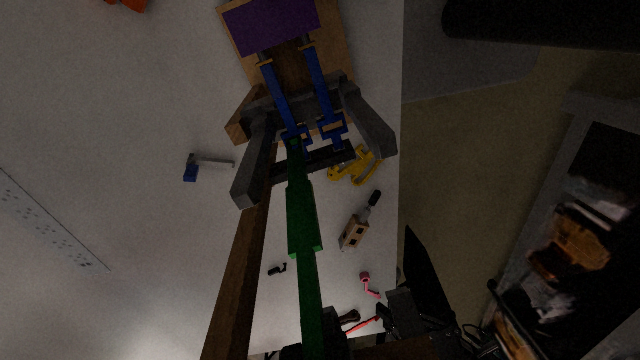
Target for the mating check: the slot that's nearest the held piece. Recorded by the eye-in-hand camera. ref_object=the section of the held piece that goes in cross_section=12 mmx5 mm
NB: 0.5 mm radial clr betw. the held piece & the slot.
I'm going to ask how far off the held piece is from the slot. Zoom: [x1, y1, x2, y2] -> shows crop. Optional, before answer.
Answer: [250, 90, 350, 190]
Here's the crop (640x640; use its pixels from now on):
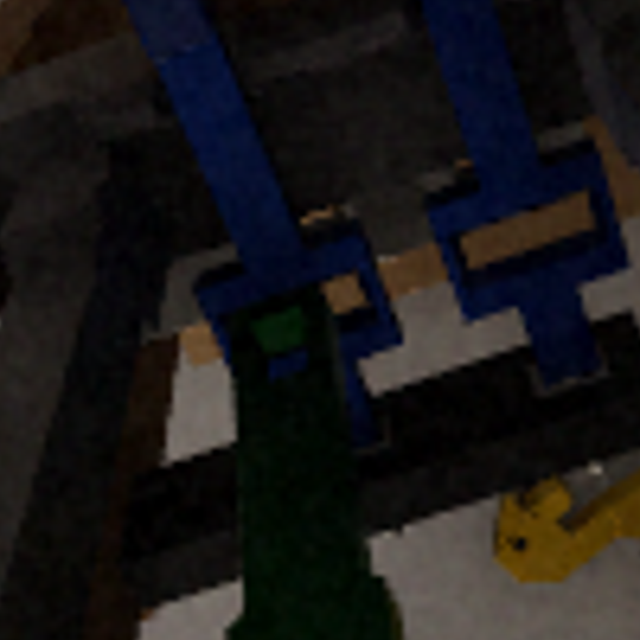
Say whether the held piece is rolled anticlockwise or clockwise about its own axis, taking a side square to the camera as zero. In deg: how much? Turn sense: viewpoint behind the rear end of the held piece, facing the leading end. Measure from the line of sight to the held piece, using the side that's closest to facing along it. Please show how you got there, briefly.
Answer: Across its leading end, its midline runs from x=242, y=313 to x=318, y=285
Square to the camera, that would run from x=239, y=302 to x=321, y=296
So it's rolled about 17° anticlockwise
Answer: anticlockwise, 17°
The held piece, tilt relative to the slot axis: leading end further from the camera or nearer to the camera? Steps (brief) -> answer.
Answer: Leading end at x=280, y=299
50 mm back along its center line: x=307, y=568
If it were straight, that would be at x=278, y=506
The difference has a component of 65.9 px further from the camera
At about 8.81 px/mm, that's 65.9 / 8.81 = 7.5 mm
Its rear end leans asin(7.5 / 50) = 9° that way, so its leading end points nearer to the camera
Answer: nearer
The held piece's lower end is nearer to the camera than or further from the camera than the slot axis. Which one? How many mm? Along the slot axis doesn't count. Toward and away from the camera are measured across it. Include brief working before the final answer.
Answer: Leading end at x=280, y=299, slot at x=300, y=319
Gap along the axis ≈ 1.5 mm
Pushed straight in, it lands at x=280, y=294
Its miss has a component of 24.4 px nearer to the camera
Scale that way ≈ 7.53 px/mm
Offset = 24.4 / 7.53 = 3.2 mm
Answer: nearer, 3.2 mm
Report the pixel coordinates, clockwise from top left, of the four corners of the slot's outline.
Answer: x=222, y=317, x=357, y=270, x=376, y=320, x=244, y=366
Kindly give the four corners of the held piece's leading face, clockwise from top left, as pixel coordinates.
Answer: x=237, y=303, x=314, y=275, x=323, y=295, x=247, y=323
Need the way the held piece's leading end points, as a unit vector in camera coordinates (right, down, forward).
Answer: [-0.14, -0.66, 0.74]
